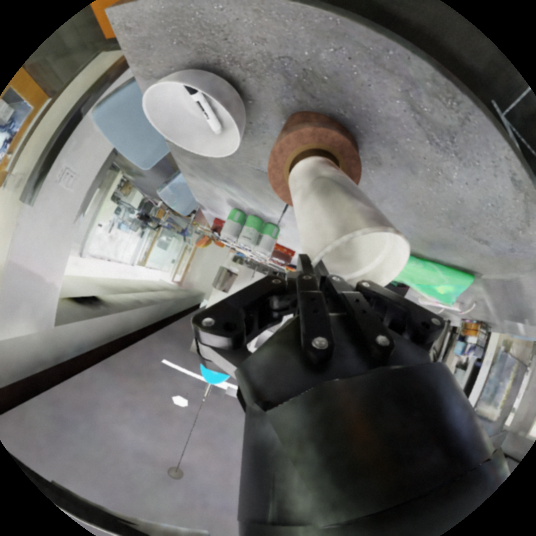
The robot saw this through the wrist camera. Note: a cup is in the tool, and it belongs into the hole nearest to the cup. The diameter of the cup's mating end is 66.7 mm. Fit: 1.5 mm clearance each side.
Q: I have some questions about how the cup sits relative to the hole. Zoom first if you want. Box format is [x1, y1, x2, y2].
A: [220, 90, 450, 320]
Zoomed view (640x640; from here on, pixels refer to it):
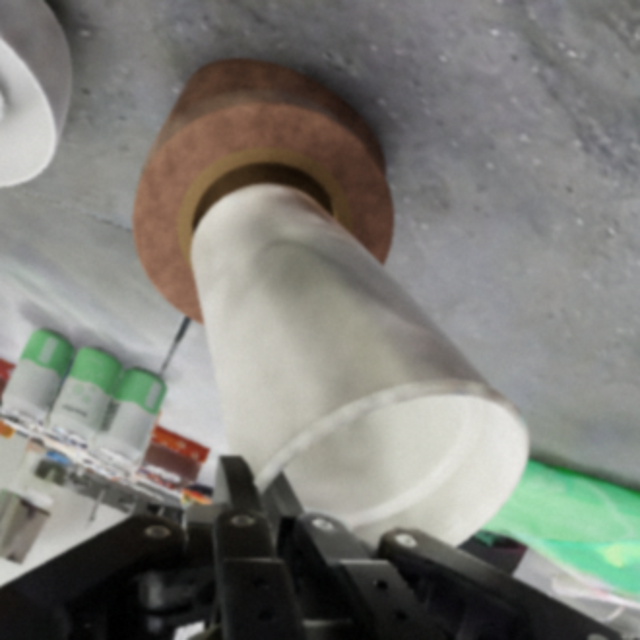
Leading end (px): (261, 247)
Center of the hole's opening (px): (265, 230)
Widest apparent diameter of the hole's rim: 145 px
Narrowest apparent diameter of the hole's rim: 130 px
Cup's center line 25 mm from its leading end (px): (277, 275)
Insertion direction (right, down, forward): [0.07, -0.75, 0.66]
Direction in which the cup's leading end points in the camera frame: [-0.11, -0.78, 0.62]
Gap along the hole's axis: 17.9 mm
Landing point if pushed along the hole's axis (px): (257, 231)
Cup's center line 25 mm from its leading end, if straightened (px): (267, 272)
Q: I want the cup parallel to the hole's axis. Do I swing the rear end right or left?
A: Left
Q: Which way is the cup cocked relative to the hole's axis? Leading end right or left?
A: Left
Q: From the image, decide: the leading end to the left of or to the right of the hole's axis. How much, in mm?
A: 3.8 mm left
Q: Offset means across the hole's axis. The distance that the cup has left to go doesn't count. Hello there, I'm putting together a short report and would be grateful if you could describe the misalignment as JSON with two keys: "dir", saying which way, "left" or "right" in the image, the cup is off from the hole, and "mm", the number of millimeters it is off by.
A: {"dir": "left", "mm": 3.8}
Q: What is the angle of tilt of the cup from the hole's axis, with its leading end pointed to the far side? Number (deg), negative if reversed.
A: -6
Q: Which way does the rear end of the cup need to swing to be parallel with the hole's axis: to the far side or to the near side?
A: Near side
